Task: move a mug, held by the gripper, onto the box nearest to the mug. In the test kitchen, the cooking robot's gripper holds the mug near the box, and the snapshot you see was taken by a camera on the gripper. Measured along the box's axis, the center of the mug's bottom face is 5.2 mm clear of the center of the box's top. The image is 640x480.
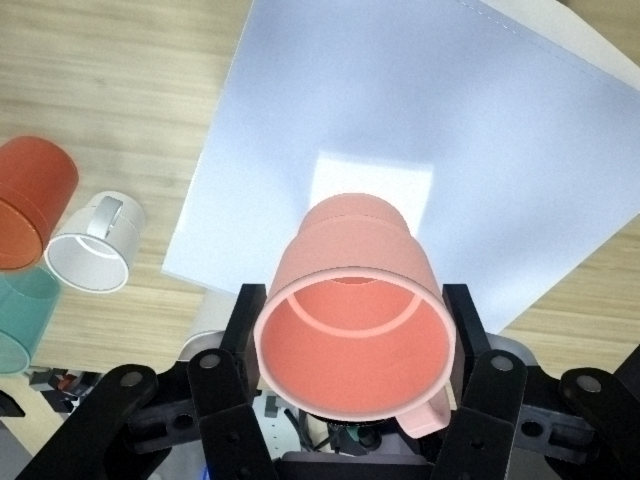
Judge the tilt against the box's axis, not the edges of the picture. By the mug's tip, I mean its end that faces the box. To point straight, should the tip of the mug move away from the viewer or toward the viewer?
toward

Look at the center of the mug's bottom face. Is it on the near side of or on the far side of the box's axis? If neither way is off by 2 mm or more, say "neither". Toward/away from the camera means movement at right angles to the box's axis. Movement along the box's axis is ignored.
far side

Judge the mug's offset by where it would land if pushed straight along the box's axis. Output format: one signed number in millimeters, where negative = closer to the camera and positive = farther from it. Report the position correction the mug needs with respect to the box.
-7

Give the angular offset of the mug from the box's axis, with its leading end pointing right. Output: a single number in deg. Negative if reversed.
-1

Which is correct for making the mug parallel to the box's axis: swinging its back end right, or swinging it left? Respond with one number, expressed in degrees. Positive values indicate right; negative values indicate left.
-1

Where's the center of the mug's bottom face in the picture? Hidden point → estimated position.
(353, 240)

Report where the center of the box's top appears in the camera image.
(401, 216)

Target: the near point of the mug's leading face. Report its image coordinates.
(348, 190)

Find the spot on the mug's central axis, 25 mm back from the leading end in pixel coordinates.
(353, 275)

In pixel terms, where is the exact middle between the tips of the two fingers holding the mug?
(354, 297)

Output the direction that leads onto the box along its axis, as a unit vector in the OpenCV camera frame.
[0.05, -0.66, 0.75]

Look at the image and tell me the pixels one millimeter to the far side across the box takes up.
1.9

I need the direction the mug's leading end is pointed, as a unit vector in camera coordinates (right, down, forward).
[0.06, -0.52, 0.85]

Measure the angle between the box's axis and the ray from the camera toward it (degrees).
39

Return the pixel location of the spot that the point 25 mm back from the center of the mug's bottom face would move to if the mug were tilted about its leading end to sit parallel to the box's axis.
(353, 283)

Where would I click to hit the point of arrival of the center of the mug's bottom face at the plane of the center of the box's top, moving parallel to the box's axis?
(353, 232)
